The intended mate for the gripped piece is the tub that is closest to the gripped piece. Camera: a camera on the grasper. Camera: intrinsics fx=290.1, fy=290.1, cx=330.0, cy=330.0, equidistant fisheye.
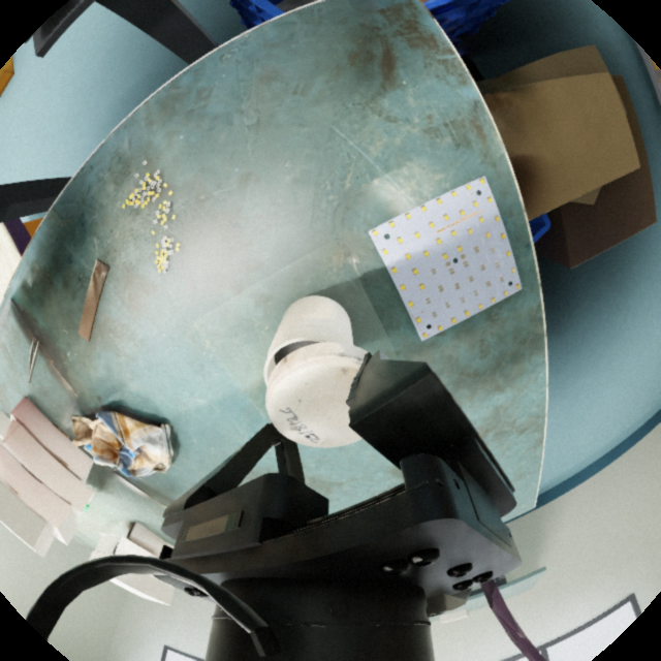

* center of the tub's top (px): (309, 378)
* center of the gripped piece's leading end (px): (327, 390)
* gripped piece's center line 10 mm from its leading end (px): (329, 404)
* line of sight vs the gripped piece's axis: 43 deg
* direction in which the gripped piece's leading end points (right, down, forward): [-0.08, -0.51, 0.85]
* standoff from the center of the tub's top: 15 mm
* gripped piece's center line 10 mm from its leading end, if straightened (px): (327, 403)
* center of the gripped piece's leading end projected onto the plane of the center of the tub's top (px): (328, 374)
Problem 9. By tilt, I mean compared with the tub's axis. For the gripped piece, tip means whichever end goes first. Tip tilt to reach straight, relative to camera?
5° away from the camera.
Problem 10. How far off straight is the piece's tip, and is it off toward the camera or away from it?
5°, toward the camera
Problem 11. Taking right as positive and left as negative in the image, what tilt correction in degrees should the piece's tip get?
6°
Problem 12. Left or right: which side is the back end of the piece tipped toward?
Right
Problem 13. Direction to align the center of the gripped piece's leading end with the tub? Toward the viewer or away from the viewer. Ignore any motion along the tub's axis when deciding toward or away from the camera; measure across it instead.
away
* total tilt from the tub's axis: 8 deg
